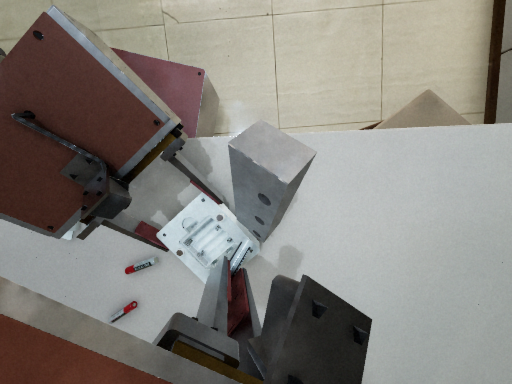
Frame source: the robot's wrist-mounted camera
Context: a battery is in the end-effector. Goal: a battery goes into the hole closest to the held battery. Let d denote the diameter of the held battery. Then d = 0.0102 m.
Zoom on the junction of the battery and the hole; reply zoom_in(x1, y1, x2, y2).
zoom_in(210, 190, 310, 290)
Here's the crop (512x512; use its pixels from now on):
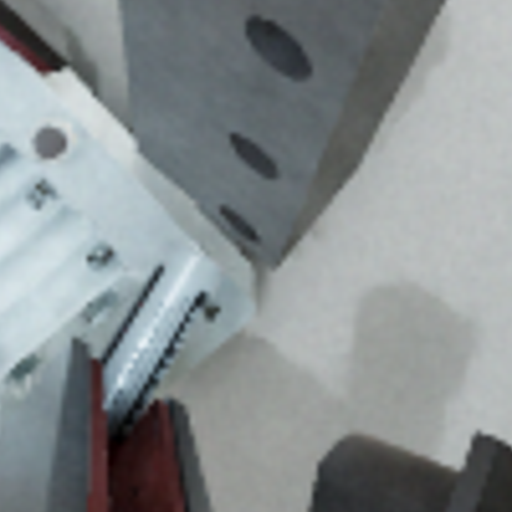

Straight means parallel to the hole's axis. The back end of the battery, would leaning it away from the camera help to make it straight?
No

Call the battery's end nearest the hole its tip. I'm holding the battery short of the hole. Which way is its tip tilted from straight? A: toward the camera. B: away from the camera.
A

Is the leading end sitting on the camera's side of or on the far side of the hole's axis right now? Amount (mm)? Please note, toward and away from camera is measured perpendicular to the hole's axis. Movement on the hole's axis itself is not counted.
Hard to tell from this view: probably between 0.0 mm and 11.0 mm to the far side. I'd look again from closer, or from another side.

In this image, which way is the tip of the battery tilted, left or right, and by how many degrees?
Left, 10 degrees

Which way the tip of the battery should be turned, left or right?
It should be turned to the right.

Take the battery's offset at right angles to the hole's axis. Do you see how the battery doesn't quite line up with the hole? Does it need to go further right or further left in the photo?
It needs to go further left.
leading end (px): (200,253)
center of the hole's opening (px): (254,157)
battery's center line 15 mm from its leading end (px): (150,336)
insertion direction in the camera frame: [0.64, -0.64, 0.42]
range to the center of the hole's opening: 14.5 cm
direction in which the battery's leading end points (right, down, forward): [0.52, -0.80, 0.31]

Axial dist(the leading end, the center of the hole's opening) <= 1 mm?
no
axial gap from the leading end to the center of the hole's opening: 17.1 mm
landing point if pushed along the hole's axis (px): (265,177)
